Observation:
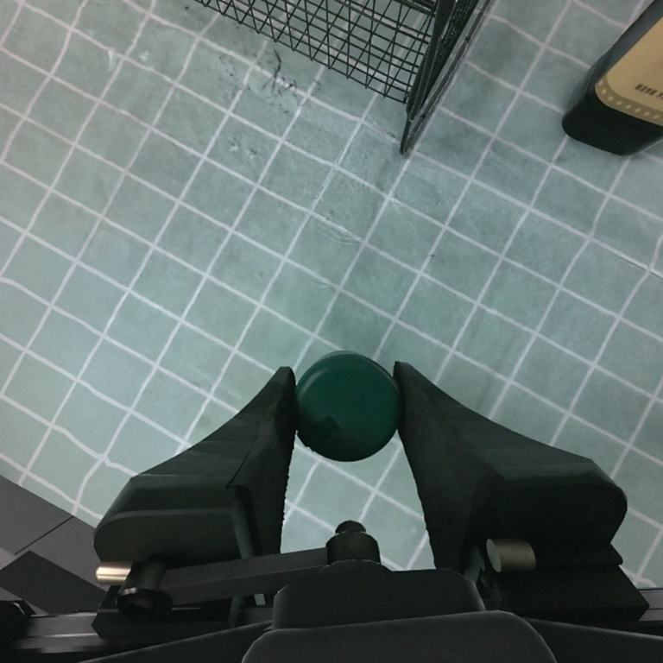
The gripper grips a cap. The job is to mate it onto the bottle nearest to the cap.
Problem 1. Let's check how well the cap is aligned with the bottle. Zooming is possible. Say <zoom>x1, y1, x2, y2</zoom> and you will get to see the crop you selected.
<zoom>200, 310, 480, 590</zoom>
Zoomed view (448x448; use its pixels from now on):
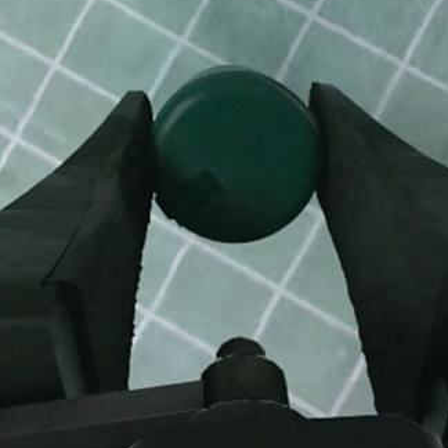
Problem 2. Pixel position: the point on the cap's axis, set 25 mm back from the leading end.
(232, 167)
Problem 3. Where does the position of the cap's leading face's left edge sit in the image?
(164, 129)
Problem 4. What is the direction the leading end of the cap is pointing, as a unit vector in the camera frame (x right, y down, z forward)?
[0.02, -0.11, 0.99]
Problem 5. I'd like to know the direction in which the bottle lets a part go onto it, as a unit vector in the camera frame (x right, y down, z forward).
[0.03, 0.03, 1.00]
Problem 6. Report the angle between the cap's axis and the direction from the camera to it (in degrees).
17.3°
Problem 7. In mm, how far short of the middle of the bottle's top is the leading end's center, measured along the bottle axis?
3.1 mm
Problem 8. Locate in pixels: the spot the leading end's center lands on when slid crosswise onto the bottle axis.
(224, 187)
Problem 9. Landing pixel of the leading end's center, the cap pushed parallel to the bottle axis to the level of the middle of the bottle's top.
(230, 127)
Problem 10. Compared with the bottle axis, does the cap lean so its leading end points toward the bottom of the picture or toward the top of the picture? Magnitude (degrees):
Up, 7.9°
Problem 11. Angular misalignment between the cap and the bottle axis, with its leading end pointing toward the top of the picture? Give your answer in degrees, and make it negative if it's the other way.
7.9
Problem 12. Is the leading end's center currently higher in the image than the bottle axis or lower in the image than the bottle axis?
Higher
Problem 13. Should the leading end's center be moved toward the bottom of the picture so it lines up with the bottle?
Yes
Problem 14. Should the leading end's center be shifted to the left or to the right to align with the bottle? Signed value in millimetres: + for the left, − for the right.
1.6
